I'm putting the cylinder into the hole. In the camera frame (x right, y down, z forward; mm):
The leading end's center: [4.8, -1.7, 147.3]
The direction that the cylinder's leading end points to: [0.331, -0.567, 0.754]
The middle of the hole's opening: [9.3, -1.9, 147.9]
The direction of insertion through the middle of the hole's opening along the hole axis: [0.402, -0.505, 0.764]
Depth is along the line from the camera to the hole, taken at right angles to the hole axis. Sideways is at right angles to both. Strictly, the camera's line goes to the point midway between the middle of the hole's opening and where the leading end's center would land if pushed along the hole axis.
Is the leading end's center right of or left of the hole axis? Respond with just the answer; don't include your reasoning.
Left
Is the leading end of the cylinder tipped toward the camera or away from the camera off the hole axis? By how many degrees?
1 deg toward
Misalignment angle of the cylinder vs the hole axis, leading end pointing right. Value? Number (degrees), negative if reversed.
-5
